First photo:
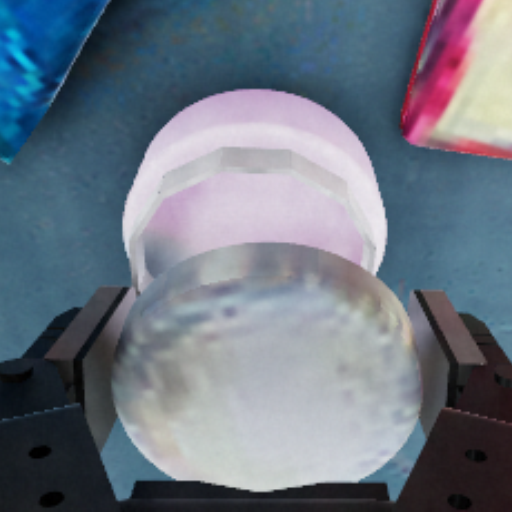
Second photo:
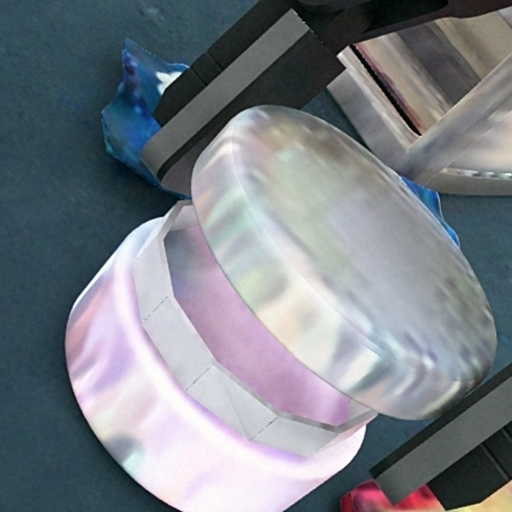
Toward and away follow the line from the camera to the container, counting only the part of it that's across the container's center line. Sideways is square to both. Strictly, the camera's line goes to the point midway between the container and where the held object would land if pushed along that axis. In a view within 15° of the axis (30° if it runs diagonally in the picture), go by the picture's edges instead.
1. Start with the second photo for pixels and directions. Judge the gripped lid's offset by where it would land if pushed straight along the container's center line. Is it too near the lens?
Yes
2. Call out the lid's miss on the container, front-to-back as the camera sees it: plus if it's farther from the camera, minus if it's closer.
-9.6 mm
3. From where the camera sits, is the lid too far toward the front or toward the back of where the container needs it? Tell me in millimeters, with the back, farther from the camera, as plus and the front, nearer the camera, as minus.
-9.6 mm
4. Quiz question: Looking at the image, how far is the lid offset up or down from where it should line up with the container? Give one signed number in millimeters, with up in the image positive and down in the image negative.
-2.0 mm
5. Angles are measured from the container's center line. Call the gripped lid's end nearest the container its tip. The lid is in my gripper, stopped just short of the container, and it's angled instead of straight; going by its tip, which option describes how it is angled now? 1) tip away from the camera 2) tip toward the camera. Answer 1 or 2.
2
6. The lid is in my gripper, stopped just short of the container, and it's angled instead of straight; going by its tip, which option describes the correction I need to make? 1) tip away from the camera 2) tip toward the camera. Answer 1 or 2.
1
